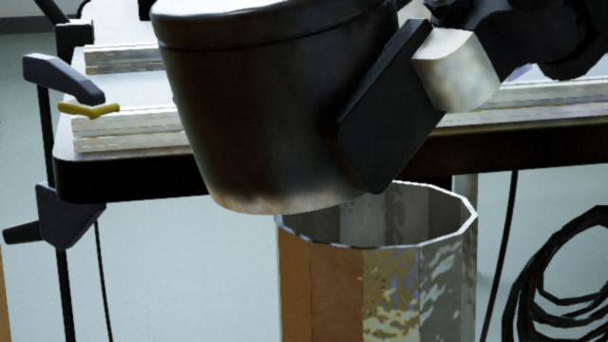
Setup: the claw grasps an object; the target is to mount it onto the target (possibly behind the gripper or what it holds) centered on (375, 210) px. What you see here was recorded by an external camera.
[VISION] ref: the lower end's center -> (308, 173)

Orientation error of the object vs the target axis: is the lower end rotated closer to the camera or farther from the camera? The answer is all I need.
farther
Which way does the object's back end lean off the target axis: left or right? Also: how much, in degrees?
10° left
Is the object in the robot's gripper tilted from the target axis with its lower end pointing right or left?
right
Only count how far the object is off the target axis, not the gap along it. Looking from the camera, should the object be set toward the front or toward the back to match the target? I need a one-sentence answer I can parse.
It should be set toward the front.
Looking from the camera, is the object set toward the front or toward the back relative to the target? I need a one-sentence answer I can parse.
It is set toward the back.
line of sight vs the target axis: 70°
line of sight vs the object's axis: 68°
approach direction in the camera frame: [0.02, 0.95, 0.31]
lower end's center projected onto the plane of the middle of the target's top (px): (308, 198)
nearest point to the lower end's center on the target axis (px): (375, 185)
